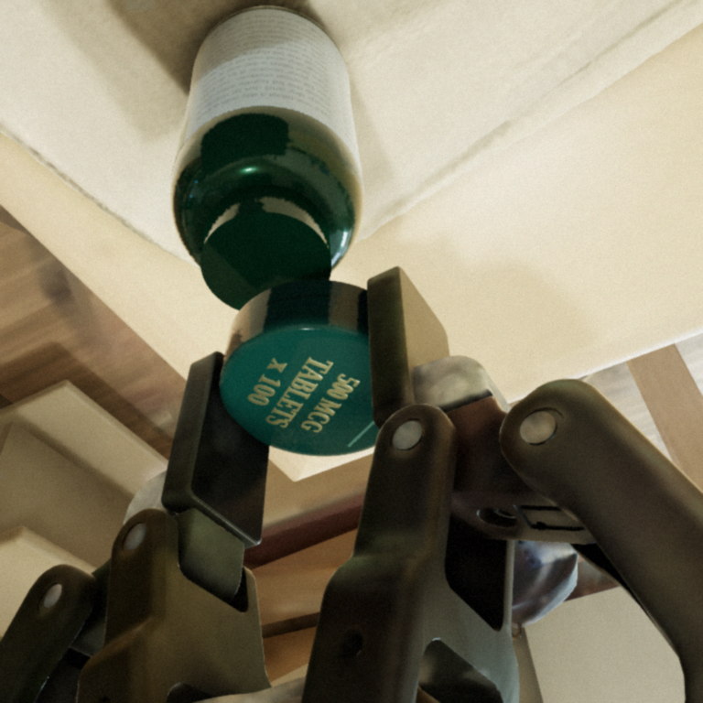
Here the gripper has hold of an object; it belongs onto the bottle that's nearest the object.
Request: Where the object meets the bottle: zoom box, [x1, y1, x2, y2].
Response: [120, 100, 490, 470]
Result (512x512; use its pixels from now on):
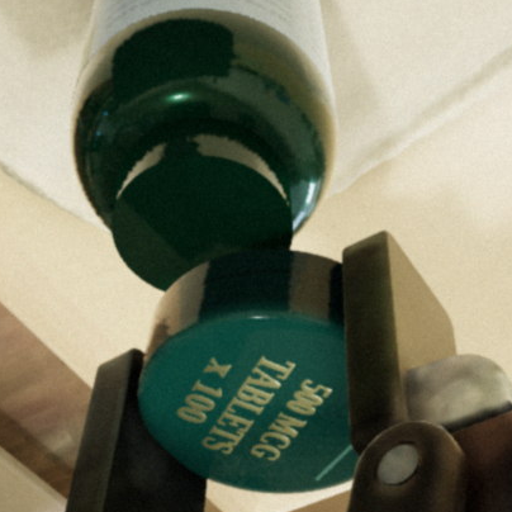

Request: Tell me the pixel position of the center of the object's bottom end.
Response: (279, 347)

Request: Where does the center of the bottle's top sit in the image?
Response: (203, 232)

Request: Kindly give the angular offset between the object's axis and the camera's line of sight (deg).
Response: 45°

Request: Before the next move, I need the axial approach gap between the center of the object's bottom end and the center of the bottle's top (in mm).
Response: 24.2 mm

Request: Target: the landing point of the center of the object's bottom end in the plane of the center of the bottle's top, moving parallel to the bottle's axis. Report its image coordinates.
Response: (273, 248)

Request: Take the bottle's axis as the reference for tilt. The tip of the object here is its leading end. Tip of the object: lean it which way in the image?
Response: Left

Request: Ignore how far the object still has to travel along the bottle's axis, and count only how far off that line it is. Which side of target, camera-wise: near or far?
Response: Far.

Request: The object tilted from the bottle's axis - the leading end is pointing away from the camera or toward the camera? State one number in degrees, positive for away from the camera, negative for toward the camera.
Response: 0
